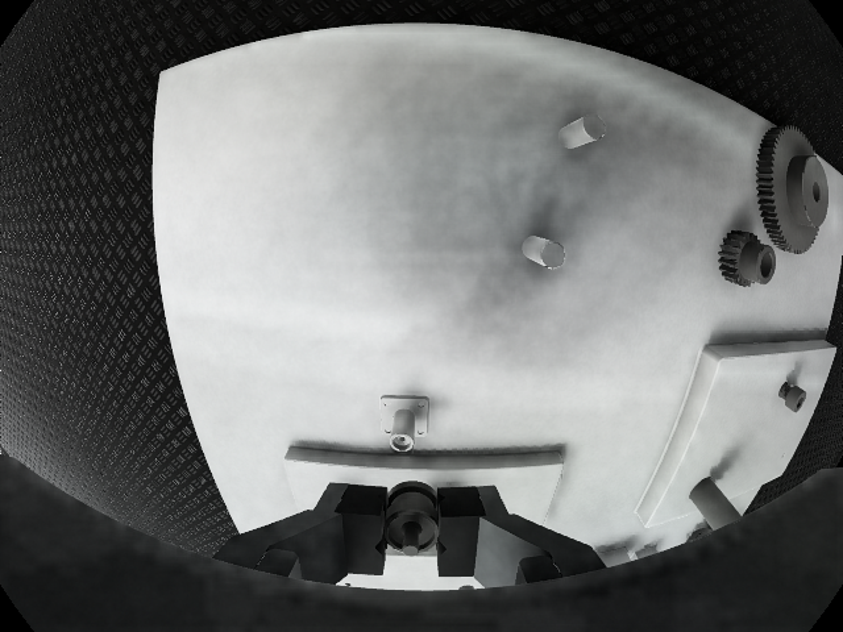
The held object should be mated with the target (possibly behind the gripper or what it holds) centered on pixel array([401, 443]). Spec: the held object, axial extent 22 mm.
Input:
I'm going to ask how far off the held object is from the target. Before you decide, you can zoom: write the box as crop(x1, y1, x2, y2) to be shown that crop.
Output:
crop(330, 362, 600, 632)
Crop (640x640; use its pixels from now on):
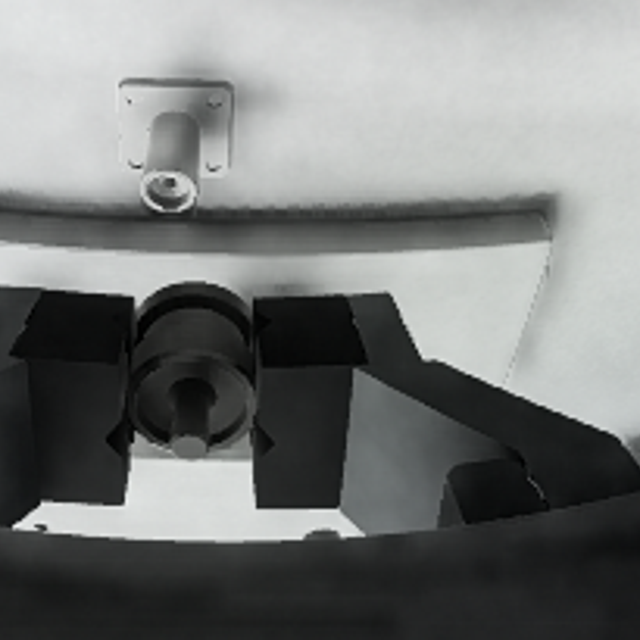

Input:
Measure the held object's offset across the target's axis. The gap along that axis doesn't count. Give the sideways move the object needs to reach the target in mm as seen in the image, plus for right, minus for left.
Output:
-4 mm

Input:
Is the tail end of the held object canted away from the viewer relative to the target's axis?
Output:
No

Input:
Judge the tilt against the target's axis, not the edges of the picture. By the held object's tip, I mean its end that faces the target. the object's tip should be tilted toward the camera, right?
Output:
yes

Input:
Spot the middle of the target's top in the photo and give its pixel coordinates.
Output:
(169, 191)

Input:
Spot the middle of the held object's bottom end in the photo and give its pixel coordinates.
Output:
(194, 334)

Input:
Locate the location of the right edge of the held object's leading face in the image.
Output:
(258, 337)

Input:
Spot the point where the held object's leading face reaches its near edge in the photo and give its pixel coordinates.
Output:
(198, 279)

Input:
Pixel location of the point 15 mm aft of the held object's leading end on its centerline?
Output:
(191, 405)

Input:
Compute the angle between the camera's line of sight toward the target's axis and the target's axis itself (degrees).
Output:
39.1

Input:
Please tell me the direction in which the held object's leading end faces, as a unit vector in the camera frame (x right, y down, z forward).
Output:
[0.00, 0.02, 1.00]

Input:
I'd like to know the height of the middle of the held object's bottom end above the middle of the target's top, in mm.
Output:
28

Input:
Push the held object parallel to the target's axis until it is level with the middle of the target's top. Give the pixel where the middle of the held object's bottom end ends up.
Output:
(200, 190)
